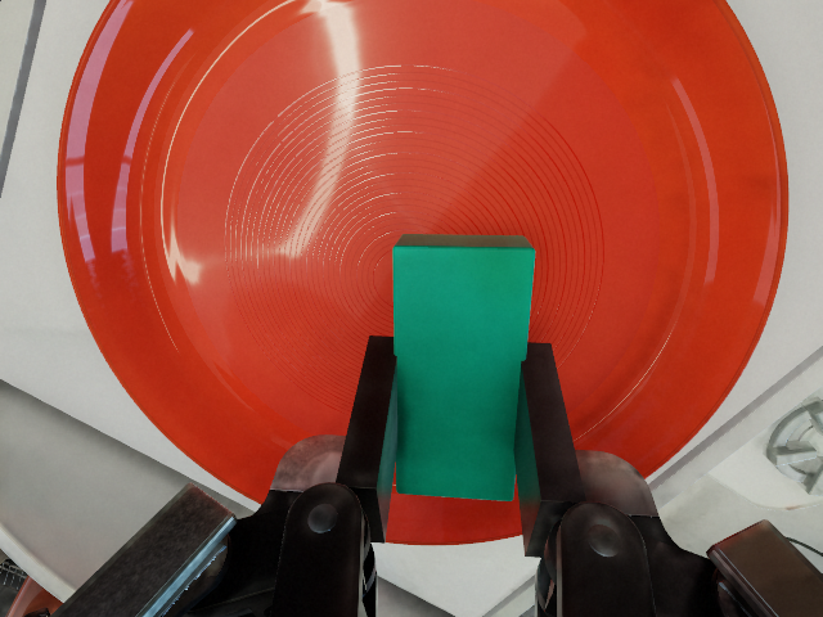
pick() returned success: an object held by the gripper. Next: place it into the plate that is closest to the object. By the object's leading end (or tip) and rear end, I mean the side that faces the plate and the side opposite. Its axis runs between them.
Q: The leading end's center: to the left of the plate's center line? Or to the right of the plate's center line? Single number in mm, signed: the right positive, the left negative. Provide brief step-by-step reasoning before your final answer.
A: Leading end at [458, 357], plate at [399, 303]
Gap along the axis ≈ 12.7 mm
Pushed straight in, it lands at [457, 333]
Its miss has a component of 62.0 px to the right
Scale that way ≈ 3.73 px/mm
Offset = 62.0 / 3.73 = 16.6 mm
Answer: 16.6
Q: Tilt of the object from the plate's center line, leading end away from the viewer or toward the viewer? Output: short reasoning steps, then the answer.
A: If it were straight, the object would be seen about 30° from end-on
It's seen about 25° from end-on
Its rear end leans 30 - 25 = 5° toward the viewer, so its leading end points away from the viewer
Answer: away
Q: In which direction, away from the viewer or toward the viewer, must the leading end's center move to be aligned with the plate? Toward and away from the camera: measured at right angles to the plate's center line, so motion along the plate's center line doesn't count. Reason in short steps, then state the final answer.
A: Leading end at [458, 357], plate at [399, 303]
Gap along the axis ≈ 12.7 mm
Pushed straight in, it lands at [457, 333]
Its miss has a component of 23.7 px away from the viewer
Scale that way ≈ 3.37 px/mm
Offset = 23.7 / 3.37 = 7.0 mm
Answer: toward
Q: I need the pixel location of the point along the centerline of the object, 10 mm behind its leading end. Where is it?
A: [458, 376]
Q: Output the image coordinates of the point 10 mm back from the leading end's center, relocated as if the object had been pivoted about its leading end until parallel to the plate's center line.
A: [458, 379]
